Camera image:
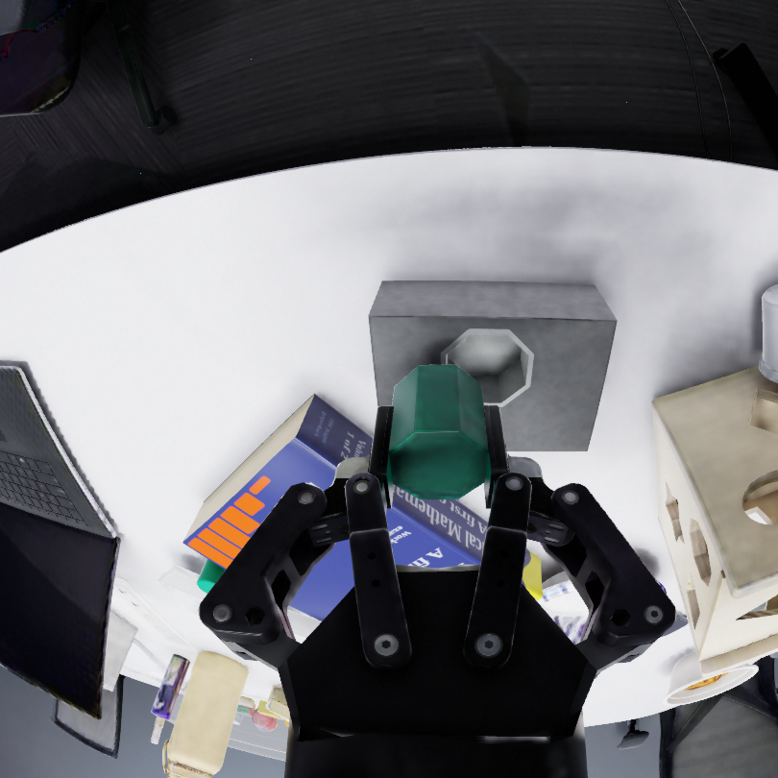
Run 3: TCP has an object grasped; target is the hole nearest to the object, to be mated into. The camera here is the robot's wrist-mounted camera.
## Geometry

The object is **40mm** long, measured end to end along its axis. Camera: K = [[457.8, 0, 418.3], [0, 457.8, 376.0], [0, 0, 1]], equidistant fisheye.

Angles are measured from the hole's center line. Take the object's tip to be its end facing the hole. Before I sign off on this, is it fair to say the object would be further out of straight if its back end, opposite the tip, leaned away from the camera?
Yes
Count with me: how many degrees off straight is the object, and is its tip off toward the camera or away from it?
2 degrees, toward the camera.
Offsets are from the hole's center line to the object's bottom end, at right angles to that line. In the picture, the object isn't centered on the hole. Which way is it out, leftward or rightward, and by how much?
Leftward, 22.1 mm
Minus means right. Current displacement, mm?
22.1 mm
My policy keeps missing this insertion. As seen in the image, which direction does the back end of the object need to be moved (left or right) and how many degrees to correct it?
Left, 3 degrees
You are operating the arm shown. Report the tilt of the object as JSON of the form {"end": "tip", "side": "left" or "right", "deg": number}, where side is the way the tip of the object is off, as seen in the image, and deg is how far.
{"end": "tip", "side": "left", "deg": 3}
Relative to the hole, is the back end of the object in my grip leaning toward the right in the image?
Yes
